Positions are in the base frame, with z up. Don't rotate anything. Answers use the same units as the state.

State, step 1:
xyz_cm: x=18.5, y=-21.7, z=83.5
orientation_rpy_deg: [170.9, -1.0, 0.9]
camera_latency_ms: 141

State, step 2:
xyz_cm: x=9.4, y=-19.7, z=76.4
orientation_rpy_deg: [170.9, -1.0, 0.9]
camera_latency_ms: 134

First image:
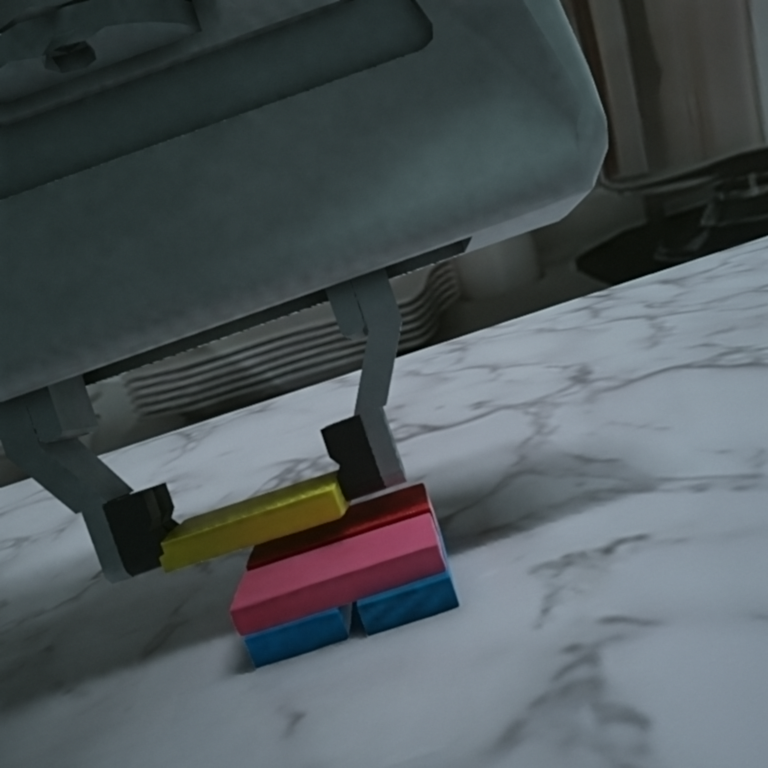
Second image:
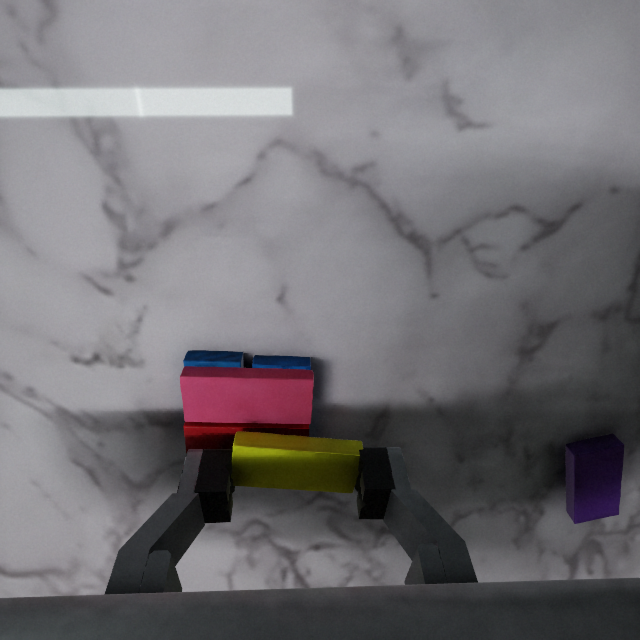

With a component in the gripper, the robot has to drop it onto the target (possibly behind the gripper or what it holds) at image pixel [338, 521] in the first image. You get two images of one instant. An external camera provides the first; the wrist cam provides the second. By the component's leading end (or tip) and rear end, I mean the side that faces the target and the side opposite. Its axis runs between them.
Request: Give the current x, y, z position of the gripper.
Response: x=9.4, y=-19.7, z=76.4

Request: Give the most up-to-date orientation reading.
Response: [170.9, -1.0, 0.9]

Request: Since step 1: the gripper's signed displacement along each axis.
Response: x=-9.1, y=2.0, z=-7.1

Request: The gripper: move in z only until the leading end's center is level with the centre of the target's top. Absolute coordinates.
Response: x=9.4, y=-19.7, z=76.1
